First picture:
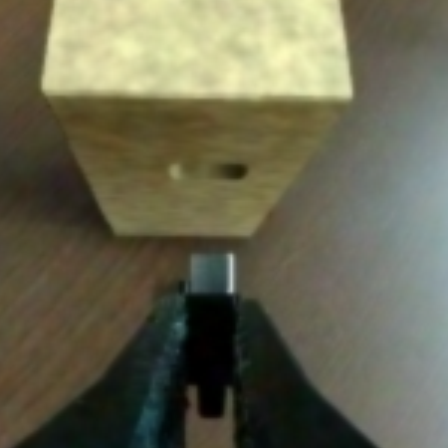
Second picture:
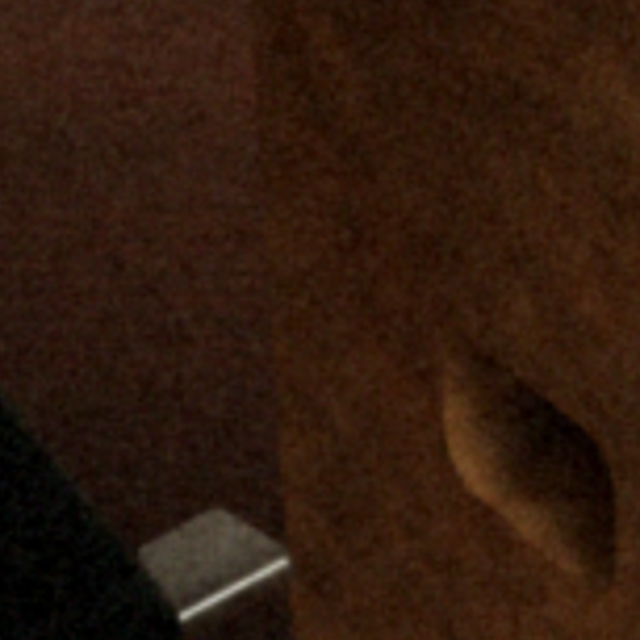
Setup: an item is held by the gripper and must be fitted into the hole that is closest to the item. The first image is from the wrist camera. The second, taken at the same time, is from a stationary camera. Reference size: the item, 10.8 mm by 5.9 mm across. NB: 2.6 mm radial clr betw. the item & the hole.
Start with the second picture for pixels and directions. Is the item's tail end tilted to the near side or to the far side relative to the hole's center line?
Far side
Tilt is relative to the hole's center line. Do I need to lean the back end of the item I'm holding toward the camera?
Yes.
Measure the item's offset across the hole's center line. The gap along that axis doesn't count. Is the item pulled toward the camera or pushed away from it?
pulled
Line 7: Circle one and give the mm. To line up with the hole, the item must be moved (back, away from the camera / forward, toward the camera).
Back, away from the camera, 2.7 mm
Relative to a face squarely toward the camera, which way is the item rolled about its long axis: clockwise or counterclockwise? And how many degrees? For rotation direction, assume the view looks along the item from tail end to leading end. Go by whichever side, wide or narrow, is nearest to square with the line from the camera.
Clockwise, 29.9°
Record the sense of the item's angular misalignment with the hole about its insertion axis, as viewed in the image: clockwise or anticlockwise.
anticlockwise
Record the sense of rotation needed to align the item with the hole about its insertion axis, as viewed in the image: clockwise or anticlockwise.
clockwise
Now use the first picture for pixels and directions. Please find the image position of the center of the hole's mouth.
[208, 171]
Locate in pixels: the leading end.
[212, 254]
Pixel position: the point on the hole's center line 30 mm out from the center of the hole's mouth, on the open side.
[208, 319]
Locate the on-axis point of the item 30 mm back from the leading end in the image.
[211, 408]
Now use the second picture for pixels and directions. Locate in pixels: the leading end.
[257, 542]
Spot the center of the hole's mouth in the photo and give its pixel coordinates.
[527, 462]
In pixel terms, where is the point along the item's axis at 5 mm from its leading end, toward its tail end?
[174, 588]
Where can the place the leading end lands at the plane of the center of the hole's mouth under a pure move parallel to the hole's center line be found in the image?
[531, 417]
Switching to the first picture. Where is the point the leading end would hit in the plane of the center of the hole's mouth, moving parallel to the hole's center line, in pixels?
[212, 166]
